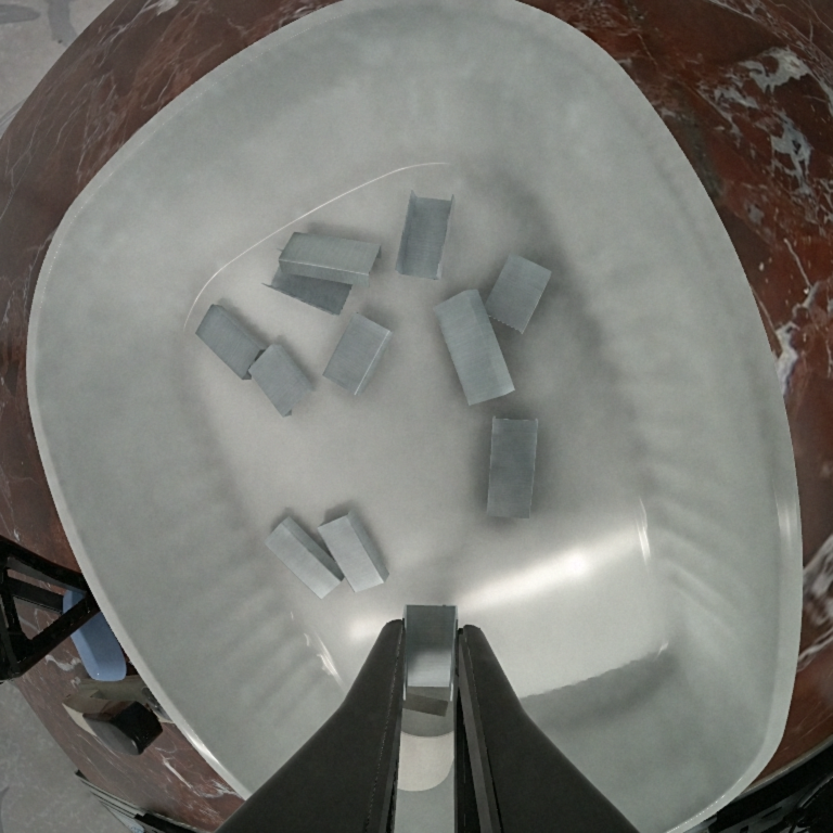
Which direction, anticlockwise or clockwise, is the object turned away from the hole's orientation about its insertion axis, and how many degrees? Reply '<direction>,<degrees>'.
anticlockwise,9

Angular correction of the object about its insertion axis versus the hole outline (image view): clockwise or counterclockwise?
clockwise

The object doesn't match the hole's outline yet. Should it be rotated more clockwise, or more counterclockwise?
It should be rotated more clockwise.

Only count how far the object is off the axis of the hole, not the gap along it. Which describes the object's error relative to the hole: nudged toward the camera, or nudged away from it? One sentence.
It's nudged toward the camera.

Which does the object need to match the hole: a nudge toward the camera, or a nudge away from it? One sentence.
It needs a nudge away from the camera.

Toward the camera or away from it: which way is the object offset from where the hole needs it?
Toward

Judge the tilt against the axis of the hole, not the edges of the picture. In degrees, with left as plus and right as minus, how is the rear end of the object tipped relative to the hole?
+6°

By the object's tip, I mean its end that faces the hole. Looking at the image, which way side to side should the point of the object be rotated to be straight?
Left

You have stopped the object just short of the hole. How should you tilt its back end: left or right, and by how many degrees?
Right, 6°
